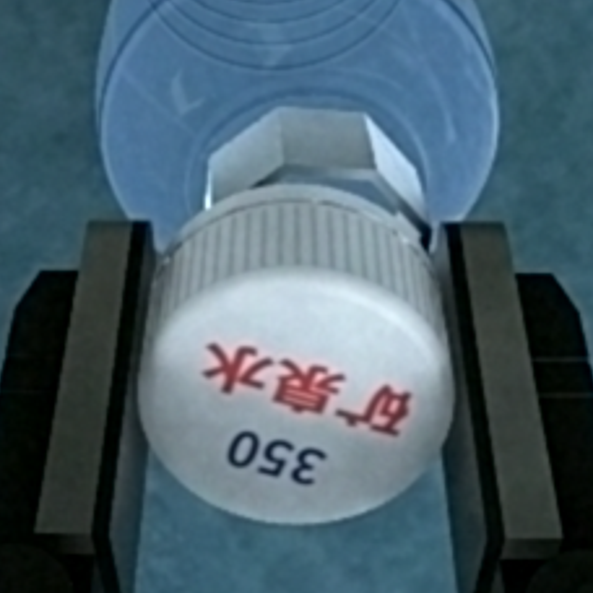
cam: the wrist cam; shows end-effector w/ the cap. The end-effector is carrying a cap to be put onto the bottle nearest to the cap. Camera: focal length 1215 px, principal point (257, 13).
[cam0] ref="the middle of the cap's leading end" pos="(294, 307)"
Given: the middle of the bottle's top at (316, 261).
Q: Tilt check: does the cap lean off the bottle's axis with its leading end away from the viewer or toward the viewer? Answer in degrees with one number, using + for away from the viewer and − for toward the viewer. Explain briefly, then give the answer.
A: If it were straight, the cap would be seen about 38° from end-on
It's seen about 37° from end-on
Its rear end leans 38 - 37 = 1° toward the viewer, so its leading end points away from the viewer
Answer: 1
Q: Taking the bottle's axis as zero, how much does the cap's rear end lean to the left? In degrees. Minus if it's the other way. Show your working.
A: Leading end at (294, 307)
10 mm back along its center line: (295, 365)
If it were straight, that would be at (300, 366)
The difference has a component of 5.0 px to the left
At about 9.39 px/mm, that's 5.0 / 9.39 = 0.5 mm
Its rear end leans asin(0.5 / 10) = 3° that way, so its leading end points to the right
Answer: 3
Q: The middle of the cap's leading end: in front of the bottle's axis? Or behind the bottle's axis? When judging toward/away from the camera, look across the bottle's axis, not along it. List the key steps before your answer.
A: Leading end at (294, 307), bottle at (316, 261)
Gap along the axis ≈ 3.8 mm
Pushed straight on, it lands at (292, 286)
Its miss has a component of 22.2 px away from the viewer
Scale that way ≈ 7.05 px/mm
Offset = 22.2 / 7.05 = 3.1 mm
Answer: behind
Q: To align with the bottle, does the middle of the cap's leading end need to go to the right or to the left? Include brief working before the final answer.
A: Leading end at (294, 307), bottle at (316, 261)
Gap along the axis ≈ 3.8 mm
Pushed straight on, it lands at (292, 286)
Its miss has a component of 26.4 px to the left
Scale that way ≈ 8.59 px/mm
Offset = 26.4 / 8.59 = 3.1 mm
Answer: right
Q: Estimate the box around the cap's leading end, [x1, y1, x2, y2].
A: [150, 182, 439, 421]
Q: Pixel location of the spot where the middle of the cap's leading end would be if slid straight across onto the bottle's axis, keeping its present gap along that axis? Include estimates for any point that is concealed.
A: (319, 282)
